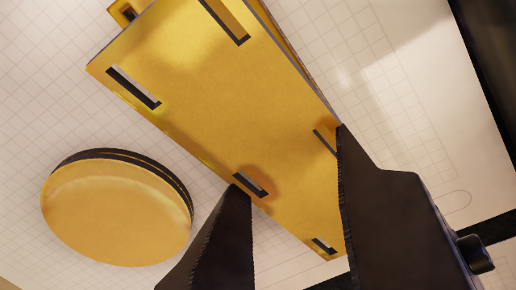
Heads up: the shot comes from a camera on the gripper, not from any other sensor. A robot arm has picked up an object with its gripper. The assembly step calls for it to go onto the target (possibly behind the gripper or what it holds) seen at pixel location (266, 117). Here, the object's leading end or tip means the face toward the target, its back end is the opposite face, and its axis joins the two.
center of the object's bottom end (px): [288, 157]
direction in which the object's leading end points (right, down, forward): [-0.02, -0.67, 0.74]
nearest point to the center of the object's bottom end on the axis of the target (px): [266, 145]
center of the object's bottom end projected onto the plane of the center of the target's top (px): [285, 128]

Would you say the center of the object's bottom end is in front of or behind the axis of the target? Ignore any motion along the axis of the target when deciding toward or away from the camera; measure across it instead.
behind

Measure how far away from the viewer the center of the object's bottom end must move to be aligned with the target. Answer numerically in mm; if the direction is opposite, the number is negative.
-4.3

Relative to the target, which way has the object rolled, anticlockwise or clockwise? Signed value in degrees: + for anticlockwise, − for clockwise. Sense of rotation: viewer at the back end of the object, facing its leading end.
3

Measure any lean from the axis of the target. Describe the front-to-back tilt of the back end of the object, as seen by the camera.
Leaning away from the camera

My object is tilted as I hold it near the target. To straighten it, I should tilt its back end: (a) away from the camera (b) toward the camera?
b

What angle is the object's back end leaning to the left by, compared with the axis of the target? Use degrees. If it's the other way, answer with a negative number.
-1

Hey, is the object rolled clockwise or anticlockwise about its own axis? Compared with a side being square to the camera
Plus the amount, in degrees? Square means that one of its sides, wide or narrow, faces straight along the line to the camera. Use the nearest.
30° anticlockwise

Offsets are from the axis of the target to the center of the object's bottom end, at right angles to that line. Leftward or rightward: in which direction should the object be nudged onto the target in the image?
Leftward
